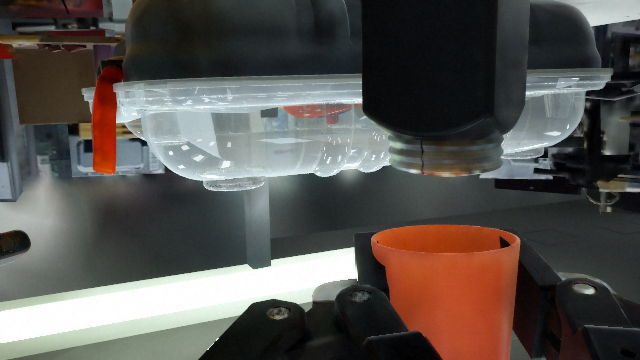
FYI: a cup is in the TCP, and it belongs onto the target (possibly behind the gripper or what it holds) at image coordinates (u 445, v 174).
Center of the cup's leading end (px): [443, 235]
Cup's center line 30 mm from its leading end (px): [446, 340]
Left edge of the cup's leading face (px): [370, 236]
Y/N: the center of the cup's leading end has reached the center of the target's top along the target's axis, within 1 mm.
No
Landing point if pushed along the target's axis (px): [444, 175]
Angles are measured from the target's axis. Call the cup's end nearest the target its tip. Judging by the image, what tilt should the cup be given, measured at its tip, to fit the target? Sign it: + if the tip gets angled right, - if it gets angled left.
3°
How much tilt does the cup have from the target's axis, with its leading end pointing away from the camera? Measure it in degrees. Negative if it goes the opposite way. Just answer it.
4
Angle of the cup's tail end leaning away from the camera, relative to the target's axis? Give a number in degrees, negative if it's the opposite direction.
-4
